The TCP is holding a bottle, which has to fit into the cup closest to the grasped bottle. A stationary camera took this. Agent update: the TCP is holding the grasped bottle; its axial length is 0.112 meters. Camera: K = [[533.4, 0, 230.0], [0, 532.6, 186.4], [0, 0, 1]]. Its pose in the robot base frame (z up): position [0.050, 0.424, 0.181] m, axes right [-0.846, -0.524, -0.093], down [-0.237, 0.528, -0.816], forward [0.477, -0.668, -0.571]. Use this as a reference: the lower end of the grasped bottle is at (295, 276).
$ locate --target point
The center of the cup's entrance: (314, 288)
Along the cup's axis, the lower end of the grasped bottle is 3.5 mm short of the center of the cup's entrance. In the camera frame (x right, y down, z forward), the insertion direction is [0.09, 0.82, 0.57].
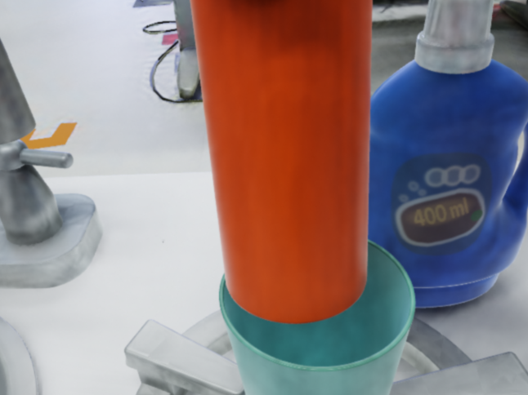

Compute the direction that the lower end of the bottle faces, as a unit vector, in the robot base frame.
[-0.06, 0.08, -0.99]
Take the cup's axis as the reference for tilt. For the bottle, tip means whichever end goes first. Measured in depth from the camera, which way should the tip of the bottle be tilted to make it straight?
Away from the camera
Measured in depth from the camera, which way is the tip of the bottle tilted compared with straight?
Toward the camera
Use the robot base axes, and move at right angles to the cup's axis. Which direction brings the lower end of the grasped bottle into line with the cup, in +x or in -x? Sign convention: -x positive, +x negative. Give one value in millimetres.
+4.5
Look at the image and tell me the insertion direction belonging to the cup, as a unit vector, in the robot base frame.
[0.00, 0.00, -1.00]
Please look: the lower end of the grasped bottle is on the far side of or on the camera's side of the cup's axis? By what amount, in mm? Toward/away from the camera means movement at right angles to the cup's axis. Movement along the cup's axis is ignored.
0.5 mm to the far side
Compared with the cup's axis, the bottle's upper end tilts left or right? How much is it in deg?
1.2° left
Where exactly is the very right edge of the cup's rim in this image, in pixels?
(409, 289)
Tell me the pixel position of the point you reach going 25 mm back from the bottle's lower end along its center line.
(290, 191)
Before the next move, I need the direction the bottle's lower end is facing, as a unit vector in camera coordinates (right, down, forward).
[0.10, 0.87, 0.49]
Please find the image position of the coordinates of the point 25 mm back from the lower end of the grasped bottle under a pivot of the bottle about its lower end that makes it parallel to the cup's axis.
(292, 197)
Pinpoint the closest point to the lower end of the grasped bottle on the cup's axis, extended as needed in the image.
(314, 278)
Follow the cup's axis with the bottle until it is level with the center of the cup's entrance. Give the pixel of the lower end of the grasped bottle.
(295, 286)
